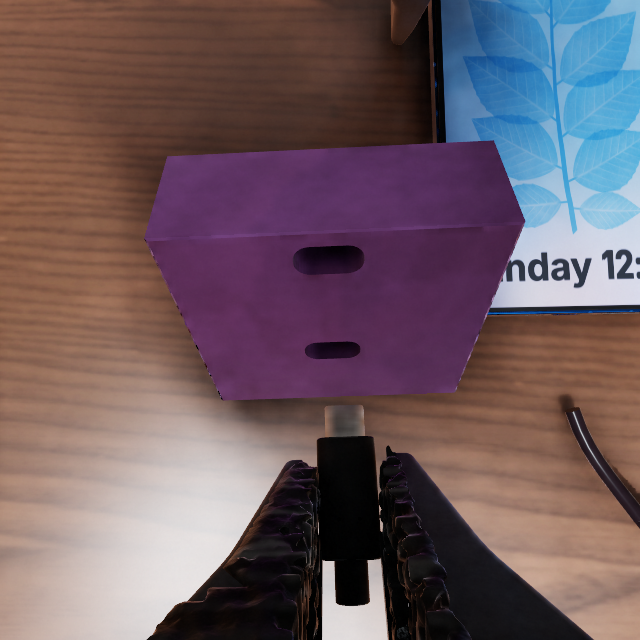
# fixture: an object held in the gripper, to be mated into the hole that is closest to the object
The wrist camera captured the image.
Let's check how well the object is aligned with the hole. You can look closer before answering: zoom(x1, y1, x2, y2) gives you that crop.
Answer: zoom(160, 290, 510, 640)
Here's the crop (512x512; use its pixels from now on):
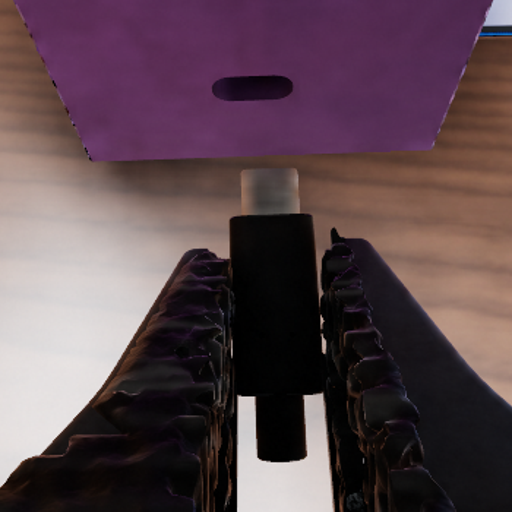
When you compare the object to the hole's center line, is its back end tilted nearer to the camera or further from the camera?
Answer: further
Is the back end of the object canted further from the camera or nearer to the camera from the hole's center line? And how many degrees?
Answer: 15° further
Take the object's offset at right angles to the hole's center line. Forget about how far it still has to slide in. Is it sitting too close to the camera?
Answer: Yes
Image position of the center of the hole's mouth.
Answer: [252, 88]
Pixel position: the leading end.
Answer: [268, 169]
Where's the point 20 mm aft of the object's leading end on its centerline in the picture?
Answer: [275, 317]
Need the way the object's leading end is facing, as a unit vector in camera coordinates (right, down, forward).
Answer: [-0.03, -0.93, 0.36]
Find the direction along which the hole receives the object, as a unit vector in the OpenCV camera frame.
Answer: [-0.02, -0.81, 0.58]
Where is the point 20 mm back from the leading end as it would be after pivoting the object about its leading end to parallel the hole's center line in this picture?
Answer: [276, 312]
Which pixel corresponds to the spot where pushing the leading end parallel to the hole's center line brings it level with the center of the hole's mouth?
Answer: [264, 81]
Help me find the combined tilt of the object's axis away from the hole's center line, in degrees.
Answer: 15
